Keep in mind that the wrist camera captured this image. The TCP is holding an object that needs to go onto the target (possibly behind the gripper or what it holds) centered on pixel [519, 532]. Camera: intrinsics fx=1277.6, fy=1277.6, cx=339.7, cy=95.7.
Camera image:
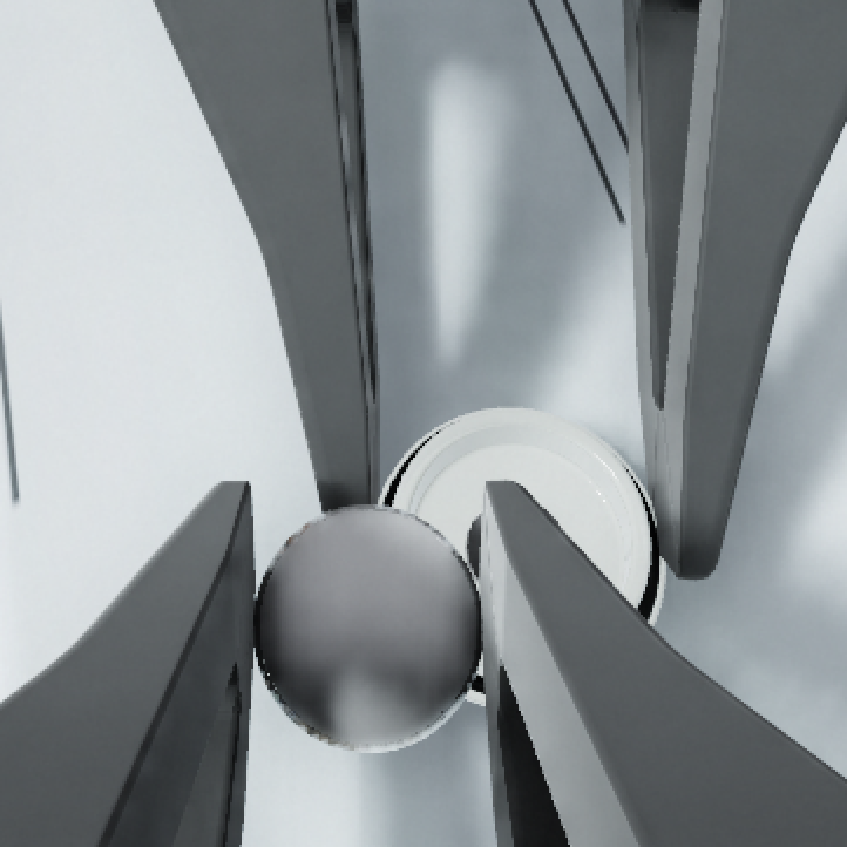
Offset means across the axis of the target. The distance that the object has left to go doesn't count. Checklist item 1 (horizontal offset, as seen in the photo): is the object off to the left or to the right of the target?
Left
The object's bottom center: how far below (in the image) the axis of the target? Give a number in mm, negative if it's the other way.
9.8
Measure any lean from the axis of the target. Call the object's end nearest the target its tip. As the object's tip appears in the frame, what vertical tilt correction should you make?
Tip tilted down
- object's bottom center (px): (368, 626)
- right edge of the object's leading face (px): (481, 625)
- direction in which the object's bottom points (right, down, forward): [0.02, 0.46, 0.89]
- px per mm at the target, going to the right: 10.4
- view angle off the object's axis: 5°
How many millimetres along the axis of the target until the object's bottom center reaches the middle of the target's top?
Hard to tell when looking along the axis: roughly 0 to 10 mm. A look from the side would settle it.
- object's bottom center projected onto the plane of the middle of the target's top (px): (371, 642)
